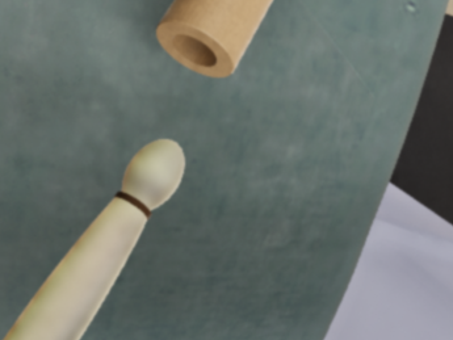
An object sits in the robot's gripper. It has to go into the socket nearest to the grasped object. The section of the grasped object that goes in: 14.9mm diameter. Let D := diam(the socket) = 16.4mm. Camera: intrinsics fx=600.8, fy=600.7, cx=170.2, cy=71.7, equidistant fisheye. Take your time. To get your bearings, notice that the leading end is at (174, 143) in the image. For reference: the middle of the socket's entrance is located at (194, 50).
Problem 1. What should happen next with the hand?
Swing the object's rear end 3 degrees to the right and 4 degrees away from the viewer, pivoting on its leading end. Shift the object 9.2 mm to the left and 10.2 mm away from the viewer. Then push it straight in.

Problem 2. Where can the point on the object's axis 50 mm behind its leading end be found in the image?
(76, 288)

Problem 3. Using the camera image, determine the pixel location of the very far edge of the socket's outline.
(189, 60)

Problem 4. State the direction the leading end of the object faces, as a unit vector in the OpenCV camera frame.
[0.52, -0.73, 0.44]

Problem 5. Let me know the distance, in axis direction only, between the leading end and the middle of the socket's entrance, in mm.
33.5 mm

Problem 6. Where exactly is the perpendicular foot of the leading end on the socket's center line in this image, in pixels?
(142, 135)

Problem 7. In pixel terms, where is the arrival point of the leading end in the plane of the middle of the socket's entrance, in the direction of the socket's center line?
(226, 53)
